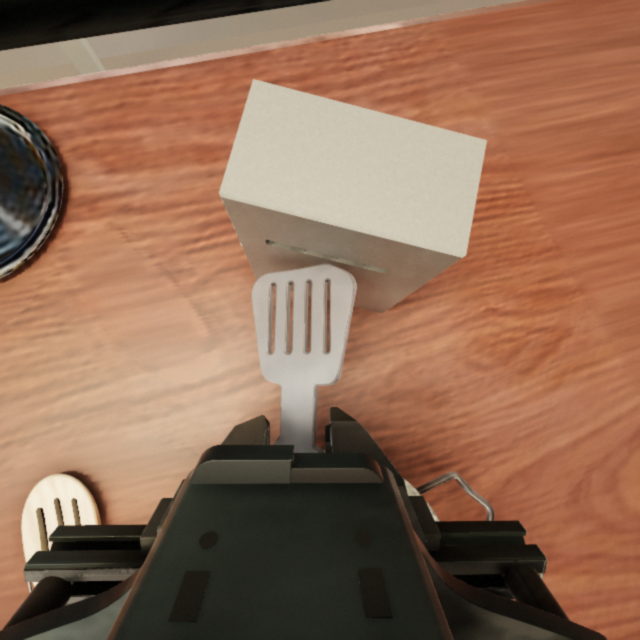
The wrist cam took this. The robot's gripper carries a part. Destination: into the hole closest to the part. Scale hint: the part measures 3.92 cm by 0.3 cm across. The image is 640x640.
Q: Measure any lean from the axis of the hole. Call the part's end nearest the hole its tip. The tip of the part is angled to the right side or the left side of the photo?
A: It is angled to the left side.

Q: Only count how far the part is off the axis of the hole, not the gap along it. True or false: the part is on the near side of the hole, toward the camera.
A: False

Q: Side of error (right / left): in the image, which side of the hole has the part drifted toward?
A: Left

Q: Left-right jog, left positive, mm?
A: -7.3 mm

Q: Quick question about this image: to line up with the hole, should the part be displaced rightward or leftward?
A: It should be displaced rightward.
